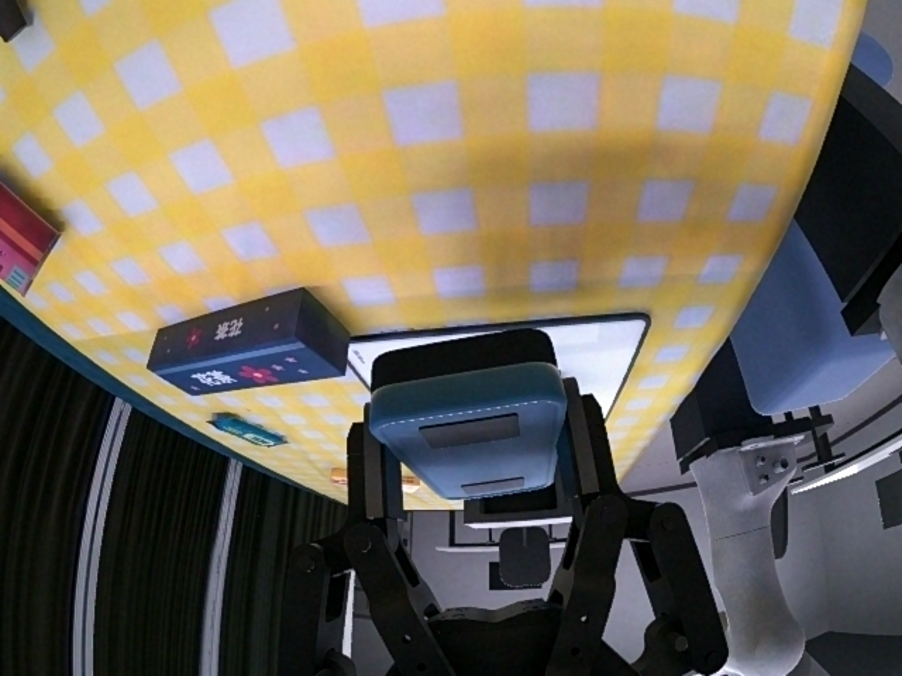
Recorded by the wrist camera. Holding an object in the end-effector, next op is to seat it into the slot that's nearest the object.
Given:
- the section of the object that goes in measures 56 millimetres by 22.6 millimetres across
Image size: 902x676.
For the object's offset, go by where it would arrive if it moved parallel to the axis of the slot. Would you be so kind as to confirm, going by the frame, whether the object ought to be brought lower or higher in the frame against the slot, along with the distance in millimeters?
Higher, 2.9 mm
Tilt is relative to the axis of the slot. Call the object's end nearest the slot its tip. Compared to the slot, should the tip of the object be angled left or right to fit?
Right.
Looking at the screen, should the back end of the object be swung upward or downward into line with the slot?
downward
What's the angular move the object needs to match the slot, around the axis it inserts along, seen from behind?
5 degrees clockwise
